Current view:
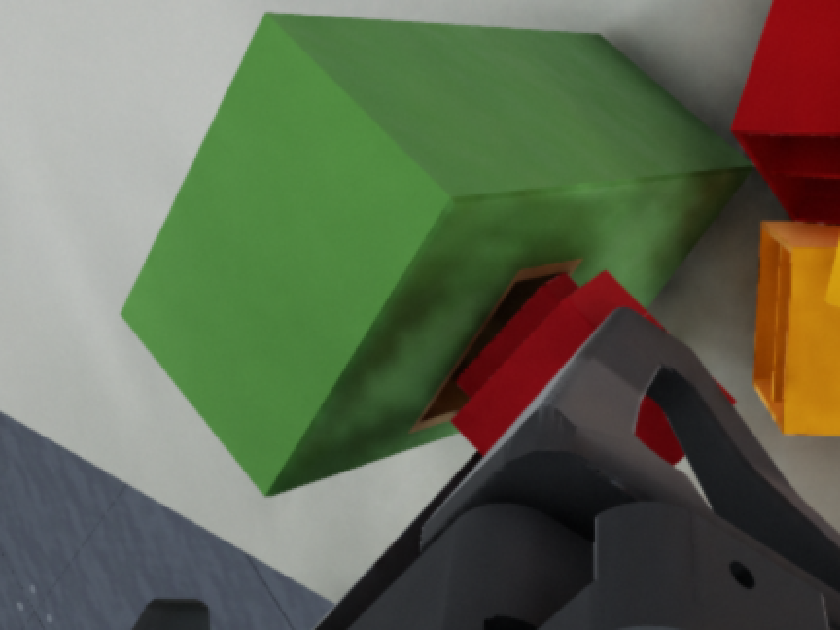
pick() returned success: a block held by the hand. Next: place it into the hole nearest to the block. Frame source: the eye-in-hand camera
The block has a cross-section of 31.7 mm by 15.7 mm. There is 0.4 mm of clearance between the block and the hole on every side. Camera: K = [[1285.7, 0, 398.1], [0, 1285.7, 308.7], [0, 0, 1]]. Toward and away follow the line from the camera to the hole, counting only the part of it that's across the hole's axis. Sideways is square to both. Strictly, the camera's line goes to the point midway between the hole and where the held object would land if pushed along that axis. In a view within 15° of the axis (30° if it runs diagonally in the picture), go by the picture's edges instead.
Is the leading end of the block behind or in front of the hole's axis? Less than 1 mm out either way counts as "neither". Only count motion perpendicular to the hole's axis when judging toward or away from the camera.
in front
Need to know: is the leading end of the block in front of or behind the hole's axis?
in front
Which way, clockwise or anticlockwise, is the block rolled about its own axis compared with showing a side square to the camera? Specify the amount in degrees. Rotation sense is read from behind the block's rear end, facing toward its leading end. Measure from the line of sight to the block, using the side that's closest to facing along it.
anticlockwise, 32.5°
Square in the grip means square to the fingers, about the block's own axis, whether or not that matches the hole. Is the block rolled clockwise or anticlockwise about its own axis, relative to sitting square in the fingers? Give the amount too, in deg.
anticlockwise, 3.6°
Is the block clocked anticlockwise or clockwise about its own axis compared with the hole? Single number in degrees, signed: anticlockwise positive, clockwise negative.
2.1
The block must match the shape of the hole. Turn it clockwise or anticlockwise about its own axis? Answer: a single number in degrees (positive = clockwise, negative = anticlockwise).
2.1
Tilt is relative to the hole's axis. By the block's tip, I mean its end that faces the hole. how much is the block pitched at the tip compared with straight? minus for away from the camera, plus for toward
+13.8°
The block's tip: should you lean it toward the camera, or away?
away
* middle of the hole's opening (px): (494, 346)
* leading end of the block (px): (507, 326)
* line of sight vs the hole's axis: 70.4°
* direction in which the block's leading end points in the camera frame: [-0.68, -0.71, 0.17]
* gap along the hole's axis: 2.9 mm
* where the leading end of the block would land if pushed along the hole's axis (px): (495, 314)
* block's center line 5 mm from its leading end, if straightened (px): (528, 347)
